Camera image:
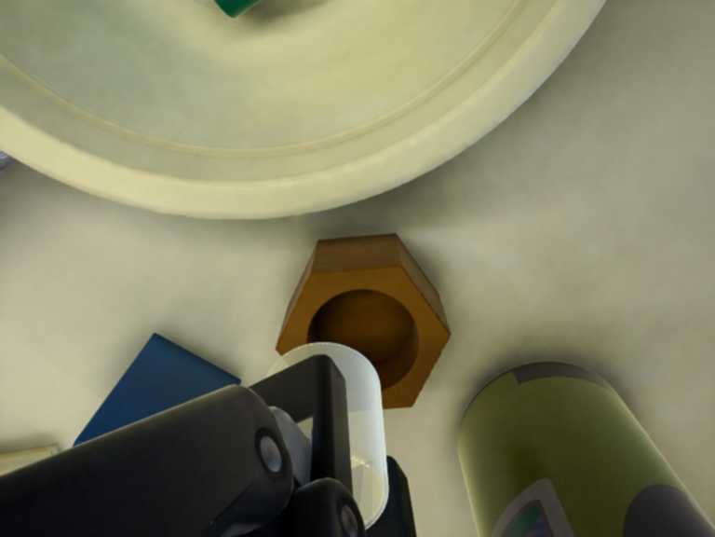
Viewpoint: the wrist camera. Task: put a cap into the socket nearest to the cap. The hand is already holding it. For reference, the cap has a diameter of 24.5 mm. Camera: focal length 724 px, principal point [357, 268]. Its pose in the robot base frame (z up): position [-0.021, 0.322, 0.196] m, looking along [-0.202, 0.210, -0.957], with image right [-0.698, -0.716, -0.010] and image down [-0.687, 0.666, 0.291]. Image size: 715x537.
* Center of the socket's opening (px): [362, 342]
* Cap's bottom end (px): [322, 392]
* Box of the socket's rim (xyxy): [306, 289, 418, 393]
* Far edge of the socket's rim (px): [359, 393]
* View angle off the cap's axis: 34.4 degrees
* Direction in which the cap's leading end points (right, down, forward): [-0.07, -0.42, 0.91]
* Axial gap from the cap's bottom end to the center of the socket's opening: 27 mm
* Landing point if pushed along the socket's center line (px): [328, 342]
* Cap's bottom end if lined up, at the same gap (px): [362, 392]
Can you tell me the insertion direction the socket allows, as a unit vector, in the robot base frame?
[0.00, 0.00, -1.00]
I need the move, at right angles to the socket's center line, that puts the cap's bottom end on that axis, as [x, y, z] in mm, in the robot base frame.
[-5.9, -6.0, 0.0]
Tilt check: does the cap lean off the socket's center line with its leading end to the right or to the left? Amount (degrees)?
Left, 4.9 degrees
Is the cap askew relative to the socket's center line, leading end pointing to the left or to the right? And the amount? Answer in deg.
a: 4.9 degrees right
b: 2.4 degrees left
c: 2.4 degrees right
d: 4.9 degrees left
d
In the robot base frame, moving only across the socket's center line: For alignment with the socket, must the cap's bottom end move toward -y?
Yes
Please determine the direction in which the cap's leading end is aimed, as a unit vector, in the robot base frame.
[0.15, -0.04, -0.99]
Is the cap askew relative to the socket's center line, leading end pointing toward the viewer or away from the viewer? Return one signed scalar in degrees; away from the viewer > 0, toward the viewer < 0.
-7.5
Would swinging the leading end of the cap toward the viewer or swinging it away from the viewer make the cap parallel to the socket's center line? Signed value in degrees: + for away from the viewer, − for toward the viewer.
+7.5
